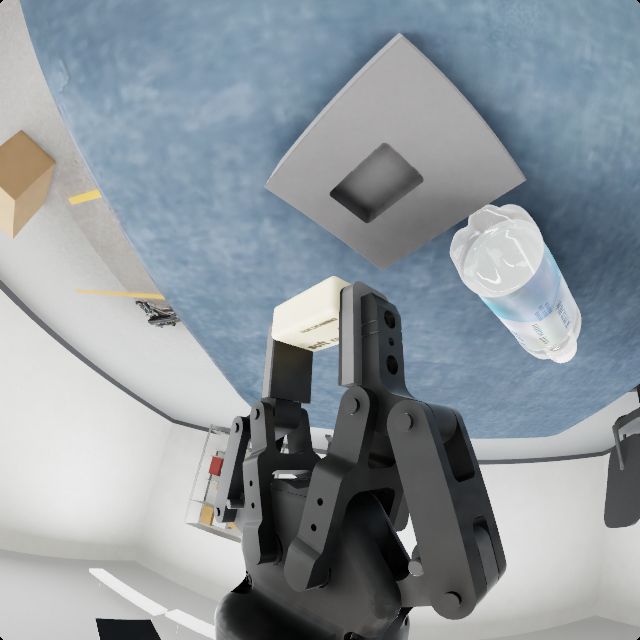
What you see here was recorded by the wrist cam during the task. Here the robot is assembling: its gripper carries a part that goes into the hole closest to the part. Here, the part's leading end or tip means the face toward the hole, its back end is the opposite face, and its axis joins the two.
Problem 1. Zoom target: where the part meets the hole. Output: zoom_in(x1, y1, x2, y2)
zoom_in(260, 70, 540, 350)
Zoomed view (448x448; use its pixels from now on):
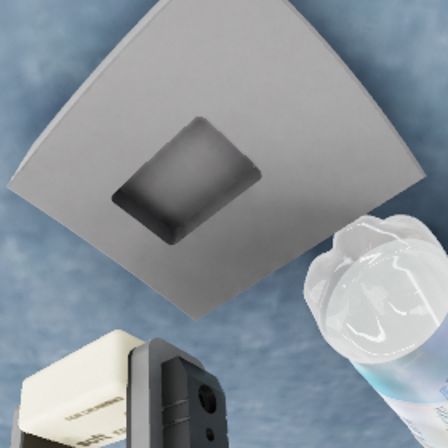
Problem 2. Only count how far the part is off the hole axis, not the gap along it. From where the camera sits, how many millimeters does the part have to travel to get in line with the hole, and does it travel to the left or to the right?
14.8 mm, to the right
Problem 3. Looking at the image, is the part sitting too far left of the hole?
Yes
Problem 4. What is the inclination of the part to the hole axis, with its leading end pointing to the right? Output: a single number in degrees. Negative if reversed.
-8
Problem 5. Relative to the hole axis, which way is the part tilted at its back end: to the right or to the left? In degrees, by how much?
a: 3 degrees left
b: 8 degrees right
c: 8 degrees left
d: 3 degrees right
b
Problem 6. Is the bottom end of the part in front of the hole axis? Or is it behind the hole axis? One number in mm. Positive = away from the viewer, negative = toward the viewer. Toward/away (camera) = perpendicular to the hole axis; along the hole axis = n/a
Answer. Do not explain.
27.7
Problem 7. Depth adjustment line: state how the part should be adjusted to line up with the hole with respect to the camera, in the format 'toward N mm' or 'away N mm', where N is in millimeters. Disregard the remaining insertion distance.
toward 27.7 mm
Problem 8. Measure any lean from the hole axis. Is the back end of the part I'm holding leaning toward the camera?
No.
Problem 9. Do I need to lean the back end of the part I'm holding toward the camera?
Yes.
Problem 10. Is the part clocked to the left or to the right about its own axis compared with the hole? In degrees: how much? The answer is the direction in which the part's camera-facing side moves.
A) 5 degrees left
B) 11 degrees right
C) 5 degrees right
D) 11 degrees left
C
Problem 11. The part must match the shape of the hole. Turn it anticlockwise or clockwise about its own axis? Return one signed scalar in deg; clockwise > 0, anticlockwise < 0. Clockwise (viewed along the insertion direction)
-5
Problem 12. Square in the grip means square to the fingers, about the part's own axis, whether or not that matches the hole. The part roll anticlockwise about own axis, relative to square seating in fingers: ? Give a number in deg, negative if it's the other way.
0
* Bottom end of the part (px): (101, 370)
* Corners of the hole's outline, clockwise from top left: (108, 198), (199, 113), (265, 175), (171, 247)
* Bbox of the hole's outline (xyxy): [108, 113, 265, 247]
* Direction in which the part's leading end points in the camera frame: [0.04, -0.91, 0.40]
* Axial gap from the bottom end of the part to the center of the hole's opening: 54.6 mm
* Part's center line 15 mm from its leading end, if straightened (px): (91, 416)
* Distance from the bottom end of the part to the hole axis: 31.4 mm
